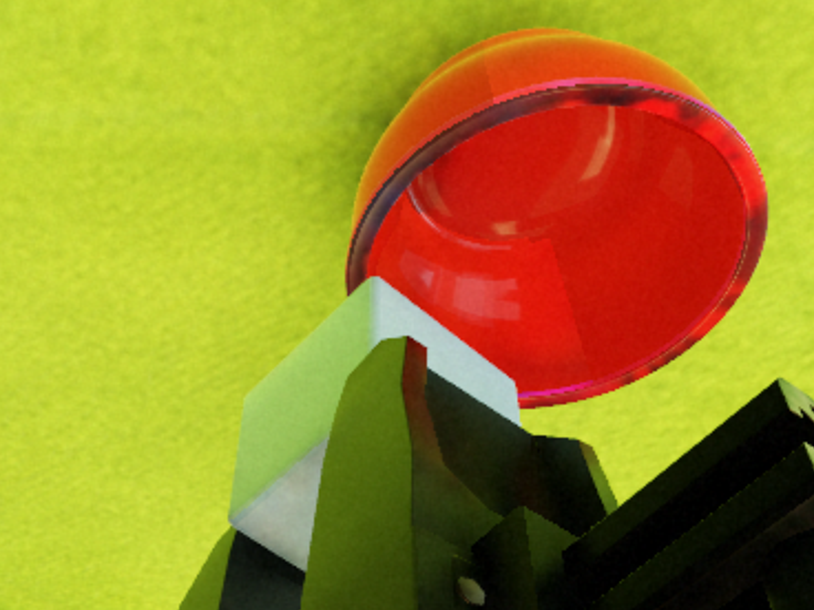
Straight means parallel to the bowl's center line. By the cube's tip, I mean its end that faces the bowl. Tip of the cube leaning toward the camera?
No
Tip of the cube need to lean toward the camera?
Yes
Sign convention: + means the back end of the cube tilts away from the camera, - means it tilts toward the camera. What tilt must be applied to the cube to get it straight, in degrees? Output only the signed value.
+10.2
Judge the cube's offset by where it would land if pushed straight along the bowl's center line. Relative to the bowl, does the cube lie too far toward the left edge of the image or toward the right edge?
It lies too far toward the left edge.
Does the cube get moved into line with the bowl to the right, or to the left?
right
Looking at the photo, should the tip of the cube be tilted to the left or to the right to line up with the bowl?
To the left.
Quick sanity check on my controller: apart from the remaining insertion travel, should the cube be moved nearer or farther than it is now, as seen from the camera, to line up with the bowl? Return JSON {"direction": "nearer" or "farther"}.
{"direction": "nearer"}
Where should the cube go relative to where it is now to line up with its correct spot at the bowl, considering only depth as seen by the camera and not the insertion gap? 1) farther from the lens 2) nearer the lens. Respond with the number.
2
